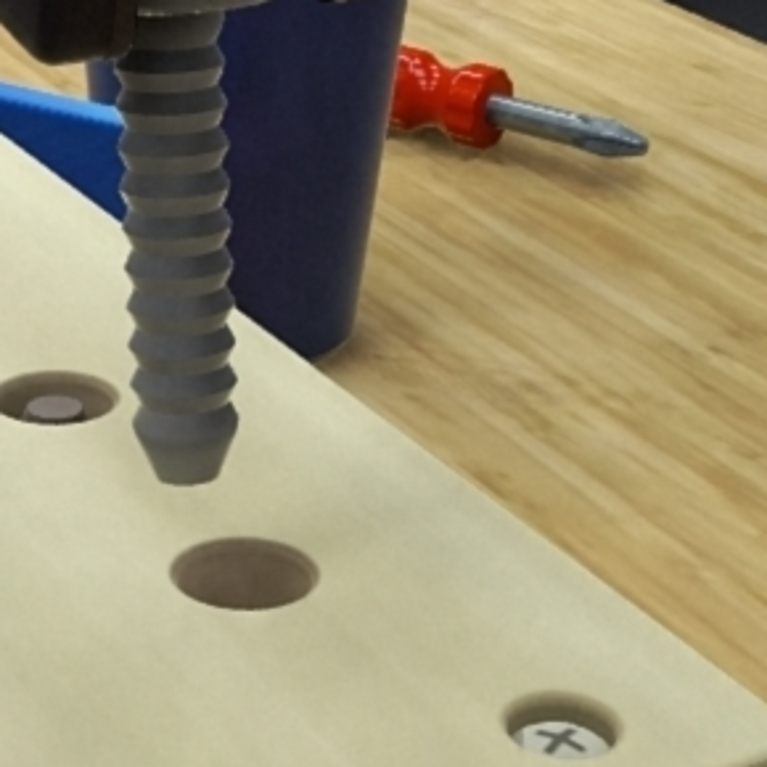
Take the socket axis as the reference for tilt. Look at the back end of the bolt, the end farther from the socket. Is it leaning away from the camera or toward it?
Away
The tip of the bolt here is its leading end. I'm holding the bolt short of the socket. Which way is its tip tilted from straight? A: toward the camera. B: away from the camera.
A
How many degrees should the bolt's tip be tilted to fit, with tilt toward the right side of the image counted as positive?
-4°
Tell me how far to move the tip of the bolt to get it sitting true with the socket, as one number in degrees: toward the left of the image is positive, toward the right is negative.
4°
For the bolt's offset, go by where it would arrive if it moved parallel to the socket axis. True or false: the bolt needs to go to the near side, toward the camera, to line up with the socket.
False
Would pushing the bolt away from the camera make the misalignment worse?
No
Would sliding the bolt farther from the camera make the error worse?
No
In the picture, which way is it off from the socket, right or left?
left
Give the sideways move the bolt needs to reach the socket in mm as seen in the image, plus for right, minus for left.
+5.1 mm
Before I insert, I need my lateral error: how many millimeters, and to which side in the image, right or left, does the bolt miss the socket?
5.1 mm, left
